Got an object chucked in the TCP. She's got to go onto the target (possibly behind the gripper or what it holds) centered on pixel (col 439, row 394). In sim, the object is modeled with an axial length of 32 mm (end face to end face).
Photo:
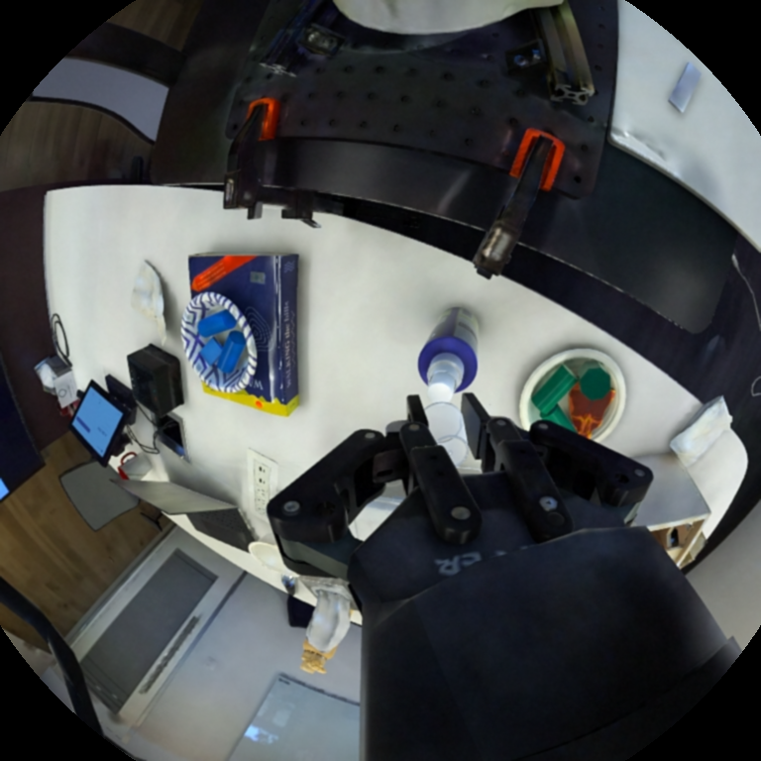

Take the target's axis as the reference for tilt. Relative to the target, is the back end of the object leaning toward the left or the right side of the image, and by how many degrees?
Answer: Toward the right side, 14 degrees

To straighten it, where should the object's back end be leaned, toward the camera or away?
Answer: It should be leaned away from the camera.

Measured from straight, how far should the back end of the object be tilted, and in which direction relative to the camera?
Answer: 8°, away from the camera

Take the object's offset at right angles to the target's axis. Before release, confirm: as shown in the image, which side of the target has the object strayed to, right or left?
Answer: Right

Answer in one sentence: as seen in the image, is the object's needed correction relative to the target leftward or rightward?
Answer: Its needed correction is leftward.

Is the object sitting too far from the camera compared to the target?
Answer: No

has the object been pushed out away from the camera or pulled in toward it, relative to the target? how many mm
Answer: pulled in toward the camera, 3.9 mm

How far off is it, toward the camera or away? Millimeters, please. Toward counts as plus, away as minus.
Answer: +3.9 mm
